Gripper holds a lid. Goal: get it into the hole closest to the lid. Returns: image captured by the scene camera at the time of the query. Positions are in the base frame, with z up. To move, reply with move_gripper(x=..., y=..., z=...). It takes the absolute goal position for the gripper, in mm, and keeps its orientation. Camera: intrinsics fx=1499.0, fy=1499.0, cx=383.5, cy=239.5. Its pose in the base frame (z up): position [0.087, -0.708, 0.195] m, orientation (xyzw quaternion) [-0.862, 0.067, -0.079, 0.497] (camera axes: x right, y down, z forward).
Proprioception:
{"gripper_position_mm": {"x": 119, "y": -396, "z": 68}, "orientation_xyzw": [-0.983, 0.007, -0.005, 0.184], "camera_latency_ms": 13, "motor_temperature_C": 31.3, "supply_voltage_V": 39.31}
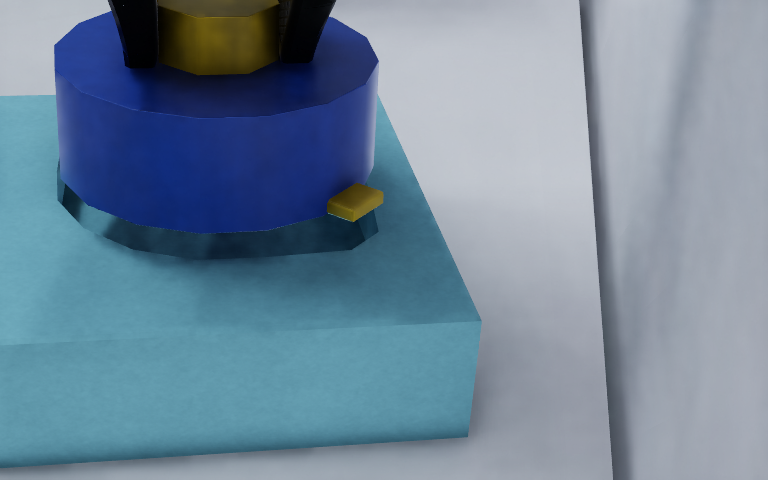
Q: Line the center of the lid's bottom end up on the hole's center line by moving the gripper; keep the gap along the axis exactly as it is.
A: move_gripper(x=119, y=-391, z=68)

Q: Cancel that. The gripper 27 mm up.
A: move_gripper(x=119, y=-396, z=95)
